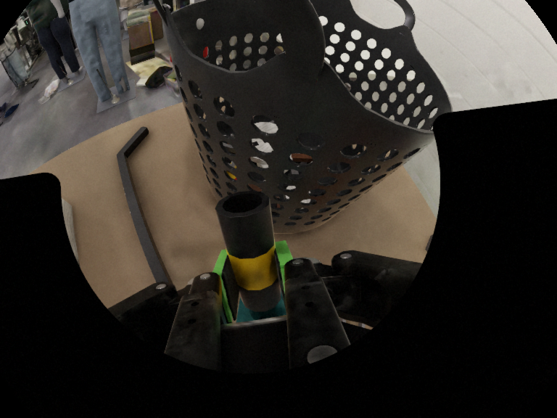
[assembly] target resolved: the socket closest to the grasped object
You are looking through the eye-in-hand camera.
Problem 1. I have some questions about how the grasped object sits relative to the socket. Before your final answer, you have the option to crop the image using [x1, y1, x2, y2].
[140, 100, 380, 340]
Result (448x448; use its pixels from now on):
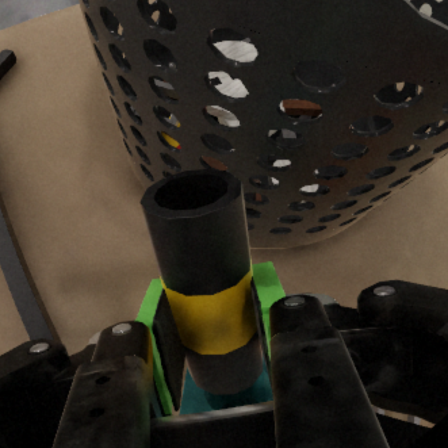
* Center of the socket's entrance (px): [238, 387]
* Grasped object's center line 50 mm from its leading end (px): [202, 253]
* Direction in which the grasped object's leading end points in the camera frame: [0.08, 0.87, 0.49]
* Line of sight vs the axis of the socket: 36 deg
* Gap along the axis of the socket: 19 mm
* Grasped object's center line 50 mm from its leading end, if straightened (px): [207, 252]
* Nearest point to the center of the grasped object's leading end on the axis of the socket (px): [233, 357]
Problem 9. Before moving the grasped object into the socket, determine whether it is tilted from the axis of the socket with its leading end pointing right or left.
Right
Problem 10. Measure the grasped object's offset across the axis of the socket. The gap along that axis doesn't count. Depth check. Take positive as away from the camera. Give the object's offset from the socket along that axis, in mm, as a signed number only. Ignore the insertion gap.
-3
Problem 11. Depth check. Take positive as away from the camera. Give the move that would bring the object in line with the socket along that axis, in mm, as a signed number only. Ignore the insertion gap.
+3
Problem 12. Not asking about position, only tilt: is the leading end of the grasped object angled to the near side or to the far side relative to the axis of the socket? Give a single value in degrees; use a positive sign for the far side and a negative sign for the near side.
0
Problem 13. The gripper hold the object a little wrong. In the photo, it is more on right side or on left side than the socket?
Left side
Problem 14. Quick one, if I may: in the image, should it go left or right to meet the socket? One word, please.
right
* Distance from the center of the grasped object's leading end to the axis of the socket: 4 mm
